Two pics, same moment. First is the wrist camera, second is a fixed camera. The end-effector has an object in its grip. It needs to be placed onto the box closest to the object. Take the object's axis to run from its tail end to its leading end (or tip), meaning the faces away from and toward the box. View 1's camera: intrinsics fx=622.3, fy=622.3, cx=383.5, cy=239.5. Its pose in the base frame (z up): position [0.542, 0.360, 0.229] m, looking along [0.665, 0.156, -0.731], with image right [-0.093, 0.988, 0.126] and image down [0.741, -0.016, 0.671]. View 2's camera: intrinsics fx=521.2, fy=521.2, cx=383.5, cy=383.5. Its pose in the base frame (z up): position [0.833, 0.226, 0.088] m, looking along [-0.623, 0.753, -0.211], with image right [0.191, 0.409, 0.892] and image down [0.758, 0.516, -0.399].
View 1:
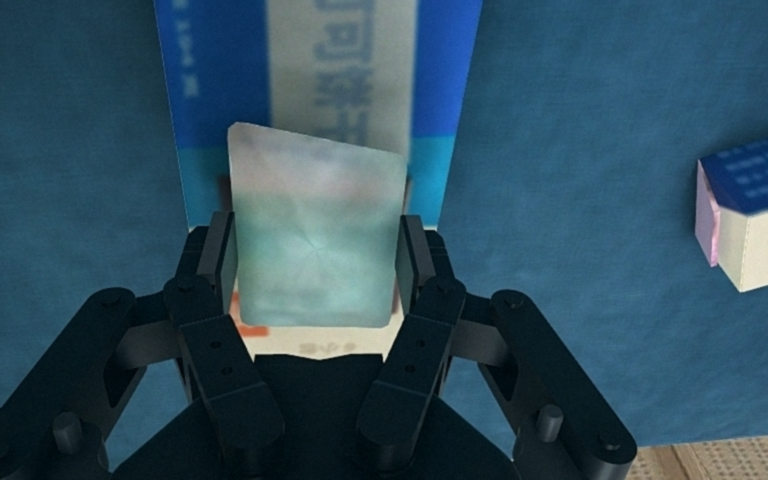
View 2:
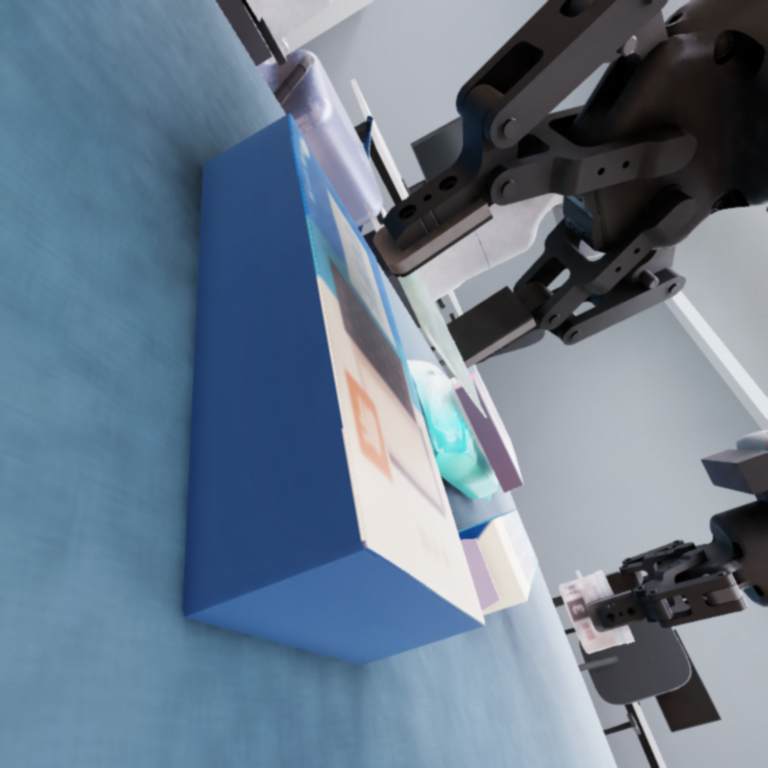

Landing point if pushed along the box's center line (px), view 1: (316, 199)
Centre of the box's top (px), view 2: (375, 331)
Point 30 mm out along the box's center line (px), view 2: (443, 299)
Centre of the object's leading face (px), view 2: (421, 309)
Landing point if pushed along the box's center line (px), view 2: (374, 331)
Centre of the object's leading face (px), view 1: (318, 236)
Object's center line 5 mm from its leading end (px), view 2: (432, 302)
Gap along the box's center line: 21 mm
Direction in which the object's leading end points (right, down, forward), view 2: [-0.85, 0.49, 0.20]
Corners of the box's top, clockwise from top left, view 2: (289, 110), (376, 256), (488, 624), (369, 547)
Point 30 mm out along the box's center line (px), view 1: (322, 253)
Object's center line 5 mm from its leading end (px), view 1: (318, 245)
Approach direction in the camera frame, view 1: [-0.13, -0.67, 0.73]
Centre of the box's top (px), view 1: (318, 197)
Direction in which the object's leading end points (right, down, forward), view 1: [-0.07, -0.61, 0.79]
